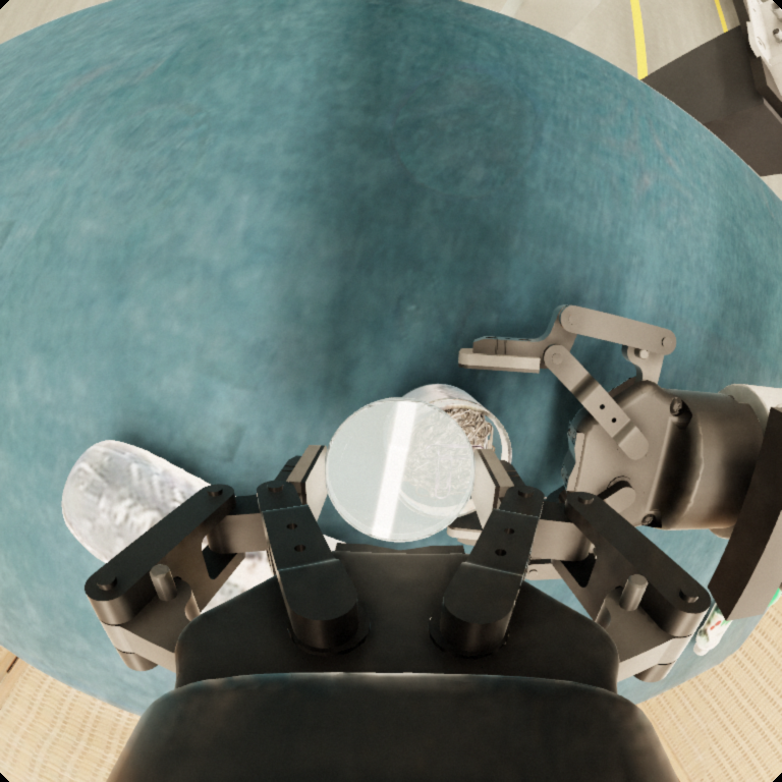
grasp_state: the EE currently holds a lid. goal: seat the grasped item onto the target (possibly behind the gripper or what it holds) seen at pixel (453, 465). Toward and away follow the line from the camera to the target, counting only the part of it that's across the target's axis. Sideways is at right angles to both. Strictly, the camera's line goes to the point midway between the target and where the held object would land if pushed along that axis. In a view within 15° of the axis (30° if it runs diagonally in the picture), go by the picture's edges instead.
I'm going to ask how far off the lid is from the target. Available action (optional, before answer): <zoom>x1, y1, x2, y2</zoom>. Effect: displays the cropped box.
<zoom>140, 290, 550, 700</zoom>
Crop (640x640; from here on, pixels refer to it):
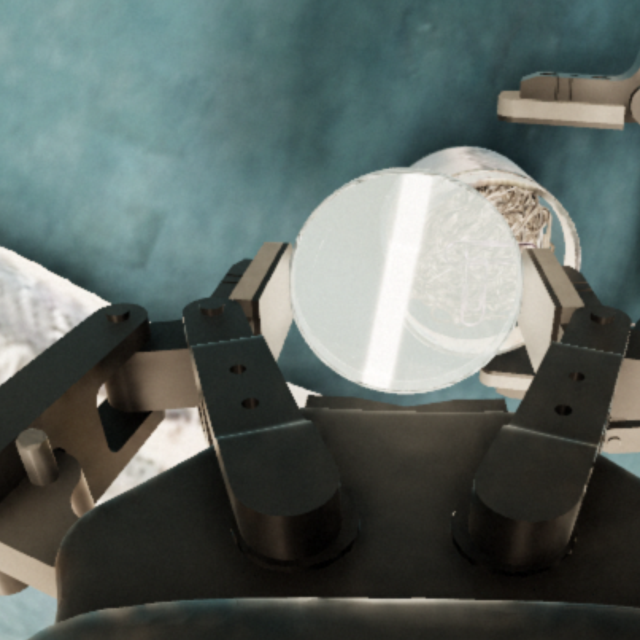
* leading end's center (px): [406, 280]
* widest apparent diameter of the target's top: 197 px
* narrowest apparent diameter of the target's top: 172 px
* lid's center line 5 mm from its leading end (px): [406, 286]
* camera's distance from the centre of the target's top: 17.0 cm
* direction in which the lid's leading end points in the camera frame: [0.02, -0.12, 0.99]
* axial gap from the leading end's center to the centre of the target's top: 6.6 mm
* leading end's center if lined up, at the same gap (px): [494, 284]
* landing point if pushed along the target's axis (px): [403, 270]

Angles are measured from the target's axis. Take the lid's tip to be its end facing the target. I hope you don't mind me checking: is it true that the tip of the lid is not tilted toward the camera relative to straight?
Yes

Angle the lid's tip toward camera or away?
toward

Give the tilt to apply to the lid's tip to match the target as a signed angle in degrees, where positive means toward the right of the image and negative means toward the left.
-4°

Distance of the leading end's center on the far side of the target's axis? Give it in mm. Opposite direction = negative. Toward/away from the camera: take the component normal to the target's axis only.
-12.3

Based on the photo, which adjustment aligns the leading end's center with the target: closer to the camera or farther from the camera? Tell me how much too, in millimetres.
farther, 12.3 mm
